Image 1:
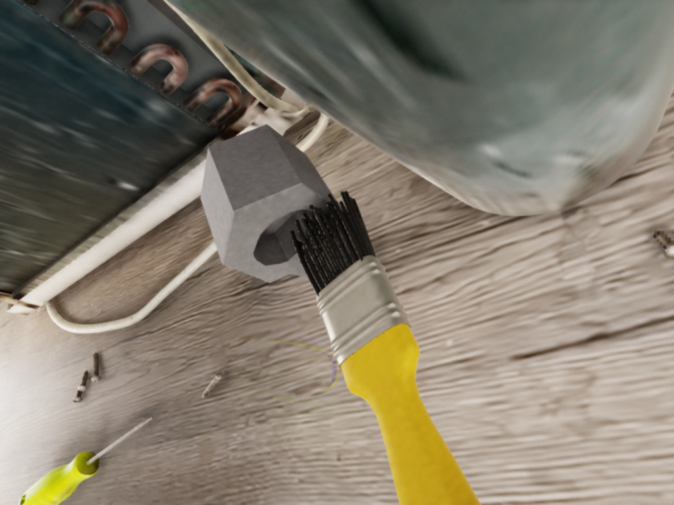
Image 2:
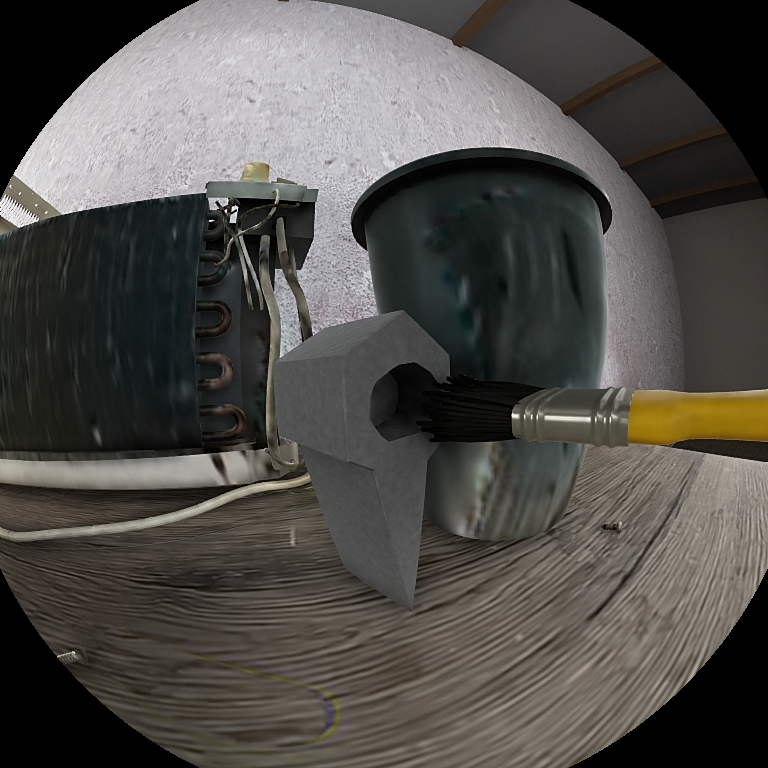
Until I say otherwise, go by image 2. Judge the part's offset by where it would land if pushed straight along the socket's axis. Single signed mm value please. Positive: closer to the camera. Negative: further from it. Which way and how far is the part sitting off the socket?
-16.3
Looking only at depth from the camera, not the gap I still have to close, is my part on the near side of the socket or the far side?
It's on the far side.
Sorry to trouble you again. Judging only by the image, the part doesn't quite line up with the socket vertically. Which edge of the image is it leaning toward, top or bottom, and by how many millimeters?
Bottom, 1.5 mm
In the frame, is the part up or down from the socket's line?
It's down from the line in the frame.
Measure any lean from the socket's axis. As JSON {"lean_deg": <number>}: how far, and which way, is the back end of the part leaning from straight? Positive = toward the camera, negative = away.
{"lean_deg": 6}
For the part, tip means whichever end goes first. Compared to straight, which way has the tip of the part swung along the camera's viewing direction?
Away from the camera
